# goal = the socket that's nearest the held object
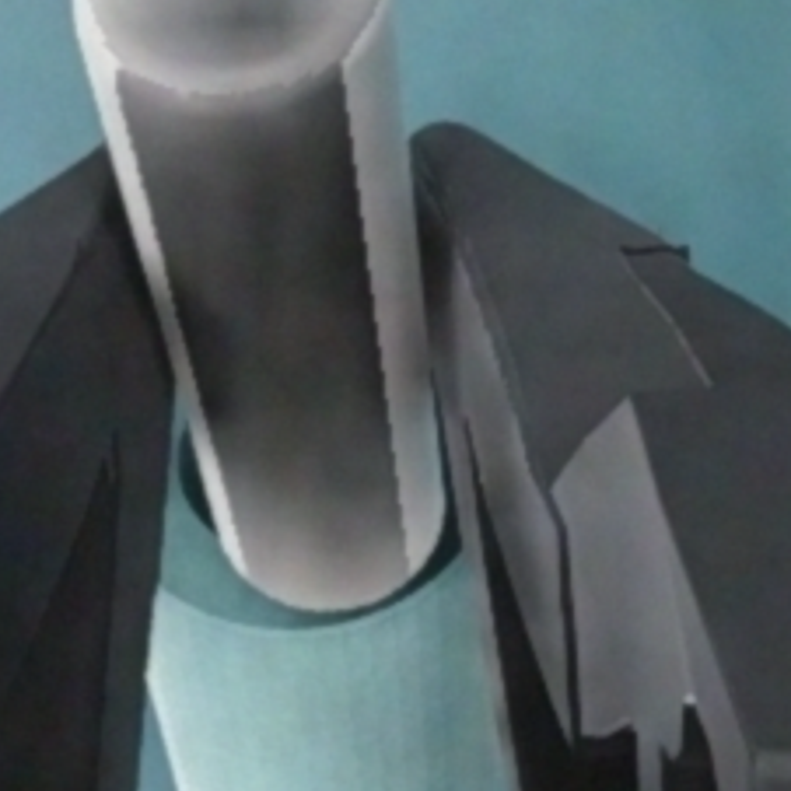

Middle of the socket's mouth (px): [297, 455]
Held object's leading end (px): [332, 518]
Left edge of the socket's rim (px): [177, 470]
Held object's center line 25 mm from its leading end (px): [299, 331]
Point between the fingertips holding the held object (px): [297, 268]
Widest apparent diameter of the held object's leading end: 223 px
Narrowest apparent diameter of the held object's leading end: 193 px
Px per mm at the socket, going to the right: 13.6
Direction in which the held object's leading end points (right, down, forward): [0.09, 0.46, 0.88]
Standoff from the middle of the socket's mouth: 1.3 mm
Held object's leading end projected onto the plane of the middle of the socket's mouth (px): [333, 528]
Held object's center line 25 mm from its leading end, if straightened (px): [308, 313]
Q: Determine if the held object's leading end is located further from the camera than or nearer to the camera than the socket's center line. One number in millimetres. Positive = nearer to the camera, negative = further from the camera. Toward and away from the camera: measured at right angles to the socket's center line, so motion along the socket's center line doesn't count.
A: 6.6
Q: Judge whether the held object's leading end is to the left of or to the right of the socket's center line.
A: Right
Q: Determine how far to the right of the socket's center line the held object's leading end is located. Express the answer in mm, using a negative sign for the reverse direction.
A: 1.9
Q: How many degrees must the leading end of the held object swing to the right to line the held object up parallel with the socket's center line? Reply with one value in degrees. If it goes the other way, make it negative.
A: -2
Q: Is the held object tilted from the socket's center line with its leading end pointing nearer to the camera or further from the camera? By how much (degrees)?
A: 3° further
